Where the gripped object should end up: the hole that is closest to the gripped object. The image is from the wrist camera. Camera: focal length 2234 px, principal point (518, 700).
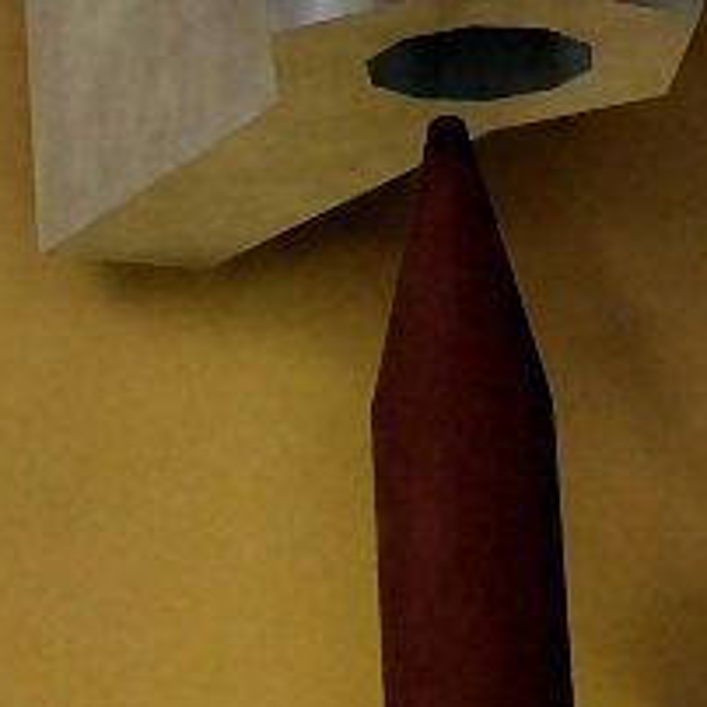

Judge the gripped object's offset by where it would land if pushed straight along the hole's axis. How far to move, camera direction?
4.5 mm toward the camera.

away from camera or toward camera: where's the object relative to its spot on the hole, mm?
away from camera, 4.5 mm

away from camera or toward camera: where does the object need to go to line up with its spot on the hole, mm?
toward camera, 4.5 mm

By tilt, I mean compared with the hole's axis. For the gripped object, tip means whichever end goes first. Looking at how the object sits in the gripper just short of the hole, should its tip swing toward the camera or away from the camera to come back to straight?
Its tip should swing 12.1° toward the camera.

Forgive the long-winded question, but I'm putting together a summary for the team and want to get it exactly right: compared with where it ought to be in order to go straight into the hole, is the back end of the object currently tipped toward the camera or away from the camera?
Toward

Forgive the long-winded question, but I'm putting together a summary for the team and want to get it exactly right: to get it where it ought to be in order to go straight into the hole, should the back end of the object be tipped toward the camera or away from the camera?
Away

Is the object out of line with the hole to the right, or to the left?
left
